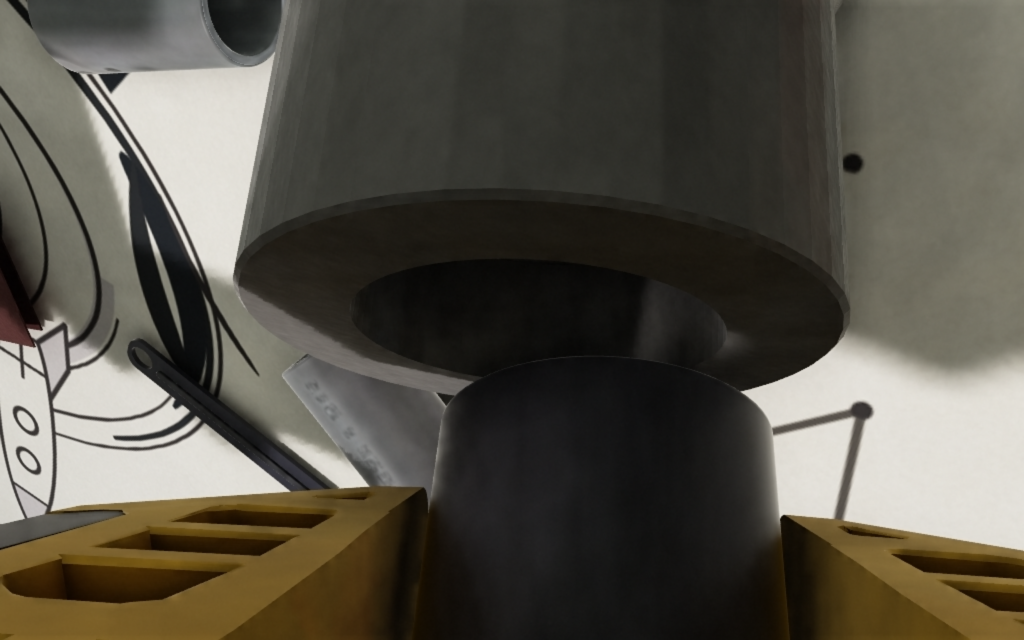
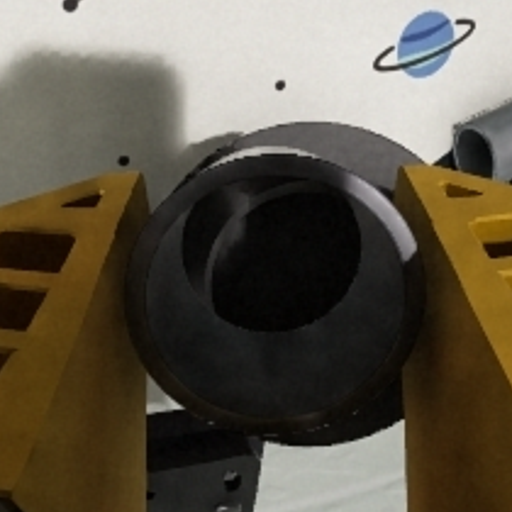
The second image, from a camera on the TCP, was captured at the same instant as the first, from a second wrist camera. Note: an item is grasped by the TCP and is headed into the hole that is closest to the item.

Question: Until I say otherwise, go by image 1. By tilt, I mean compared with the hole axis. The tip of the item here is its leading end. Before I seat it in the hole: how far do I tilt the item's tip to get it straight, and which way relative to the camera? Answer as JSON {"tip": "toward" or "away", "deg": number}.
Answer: {"tip": "toward", "deg": 13}

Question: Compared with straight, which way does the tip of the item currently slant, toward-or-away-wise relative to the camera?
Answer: Away from the camera

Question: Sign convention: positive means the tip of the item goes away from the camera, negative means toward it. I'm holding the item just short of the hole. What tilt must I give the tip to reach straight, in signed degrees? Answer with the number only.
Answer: -13

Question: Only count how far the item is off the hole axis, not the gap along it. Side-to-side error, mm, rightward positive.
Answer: 7.6 mm

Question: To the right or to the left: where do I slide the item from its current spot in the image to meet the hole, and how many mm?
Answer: To the left, 7.6 mm

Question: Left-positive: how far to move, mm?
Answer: 7.6 mm

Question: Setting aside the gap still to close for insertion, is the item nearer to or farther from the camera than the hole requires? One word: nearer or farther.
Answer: farther
